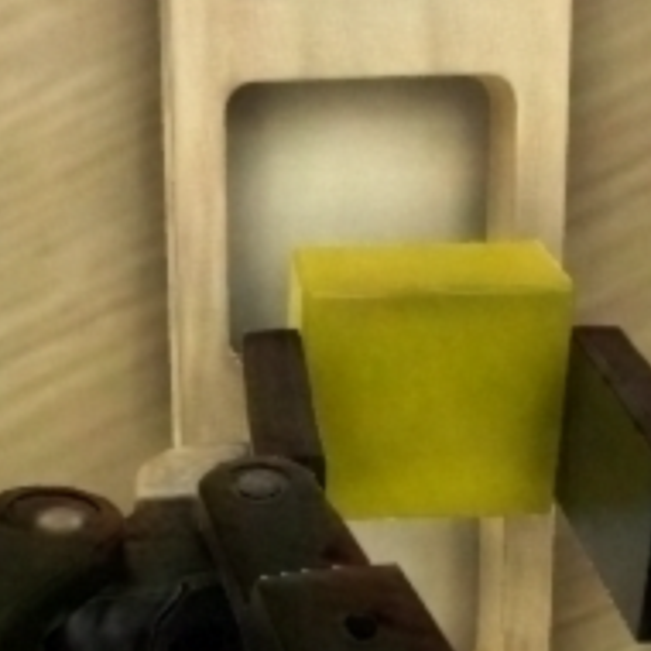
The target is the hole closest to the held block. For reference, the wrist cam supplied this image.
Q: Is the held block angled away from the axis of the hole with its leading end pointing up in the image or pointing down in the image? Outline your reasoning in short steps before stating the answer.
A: Leading end at (409,354)
10 mm back along its center line: (423,386)
If it were straight, that would be at (430,371)
The difference has a component of 15.4 px down in the image
At about 7.89 px/mm, that's 15.4 / 7.89 = 2.0 mm
Its rear end leans asin(2.0 / 10) = 12° that way, so its leading end points up in the image
=> Up
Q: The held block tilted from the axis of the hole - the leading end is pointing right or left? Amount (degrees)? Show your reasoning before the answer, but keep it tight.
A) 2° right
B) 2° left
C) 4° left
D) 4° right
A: Leading end at (409,354)
10 mm back along its center line: (423,386)
If it were straight, that would be at (430,371)
The difference has a component of 5.5 px left
At about 7.93 px/mm, that's 5.5 / 7.93 = 0.7 mm
Its rear end leans asin(0.7 / 10) = 4° that way, so its leading end points right
=> D
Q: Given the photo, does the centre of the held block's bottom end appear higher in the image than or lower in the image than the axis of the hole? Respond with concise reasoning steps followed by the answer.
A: Leading end at (409,354), hole at (371,225)
Gap along the axis ≈ 10.8 mm
Pushed straight in, it lands at (389,339)
Its miss has a component of 113.9 px down in the image
Scale that way ≈ 7.24 px/mm
Offset = 113.9 / 7.24 = 15.7 mm
=> Lower
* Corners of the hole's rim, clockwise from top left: (223,82), (518,73), (509,360), (228,373)
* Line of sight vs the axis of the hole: 15°
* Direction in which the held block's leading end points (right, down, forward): [0.00, -0.40, 0.91]
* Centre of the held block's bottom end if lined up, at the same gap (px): (390,234)
